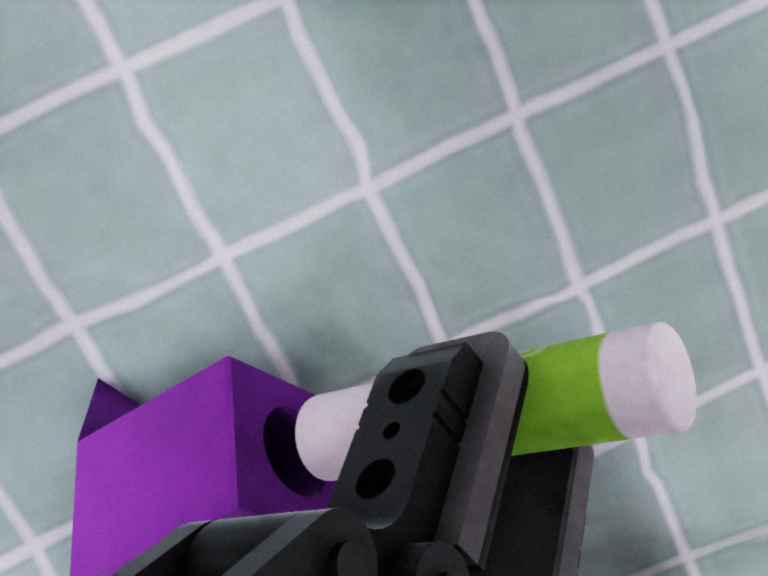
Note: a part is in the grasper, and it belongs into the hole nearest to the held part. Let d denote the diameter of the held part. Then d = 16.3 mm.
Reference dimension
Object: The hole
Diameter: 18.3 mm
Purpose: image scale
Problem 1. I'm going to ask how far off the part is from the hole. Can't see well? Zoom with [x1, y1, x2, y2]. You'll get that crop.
[180, 186, 570, 576]
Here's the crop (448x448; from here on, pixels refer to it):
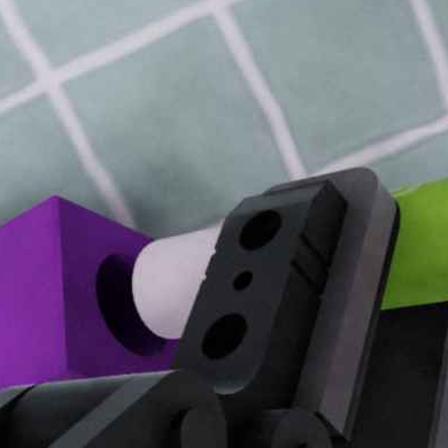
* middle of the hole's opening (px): (134, 304)
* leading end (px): (163, 289)
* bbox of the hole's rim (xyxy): [95, 253, 169, 356]
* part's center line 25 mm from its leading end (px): (285, 267)
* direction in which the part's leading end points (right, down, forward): [-0.78, 0.23, 0.58]
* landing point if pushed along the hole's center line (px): (133, 303)
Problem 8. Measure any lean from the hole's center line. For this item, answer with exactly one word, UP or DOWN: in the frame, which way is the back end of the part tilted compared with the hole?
DOWN
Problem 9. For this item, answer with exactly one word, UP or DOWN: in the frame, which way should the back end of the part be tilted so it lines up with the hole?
UP
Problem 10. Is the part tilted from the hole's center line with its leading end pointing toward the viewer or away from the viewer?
away
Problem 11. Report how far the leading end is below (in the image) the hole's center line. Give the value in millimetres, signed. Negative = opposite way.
0.0
